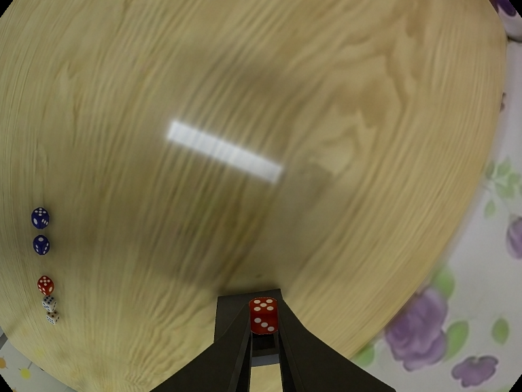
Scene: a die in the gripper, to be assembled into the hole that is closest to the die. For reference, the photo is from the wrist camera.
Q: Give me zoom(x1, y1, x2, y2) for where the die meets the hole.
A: zoom(220, 280, 320, 380)
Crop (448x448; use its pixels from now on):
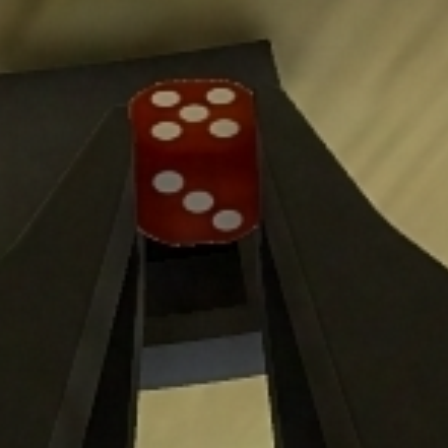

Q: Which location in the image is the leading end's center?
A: [197, 206]

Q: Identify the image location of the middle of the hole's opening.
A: [183, 267]

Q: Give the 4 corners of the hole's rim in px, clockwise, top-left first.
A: [124, 231], [233, 216], [248, 304], [129, 319]

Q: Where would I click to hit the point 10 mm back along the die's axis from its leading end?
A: [195, 140]

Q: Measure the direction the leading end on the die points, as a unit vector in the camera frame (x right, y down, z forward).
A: [0.03, 0.99, 0.14]

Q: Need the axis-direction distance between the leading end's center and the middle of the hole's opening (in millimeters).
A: 17.2

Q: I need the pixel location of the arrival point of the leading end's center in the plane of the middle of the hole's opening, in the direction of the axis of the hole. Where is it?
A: [212, 283]

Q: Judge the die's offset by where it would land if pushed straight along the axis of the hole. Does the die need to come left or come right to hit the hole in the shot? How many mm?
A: Left, 3.1 mm

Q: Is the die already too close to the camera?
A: Yes

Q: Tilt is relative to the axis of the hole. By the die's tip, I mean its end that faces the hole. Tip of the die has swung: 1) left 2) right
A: 1

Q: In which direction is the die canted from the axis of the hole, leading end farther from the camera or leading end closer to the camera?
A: Closer

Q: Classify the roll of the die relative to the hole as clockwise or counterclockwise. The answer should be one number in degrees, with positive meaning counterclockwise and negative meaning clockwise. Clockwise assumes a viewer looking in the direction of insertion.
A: -3

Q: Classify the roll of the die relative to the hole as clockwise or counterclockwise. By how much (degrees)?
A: 3° clockwise

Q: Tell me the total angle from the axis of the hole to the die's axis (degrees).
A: 12
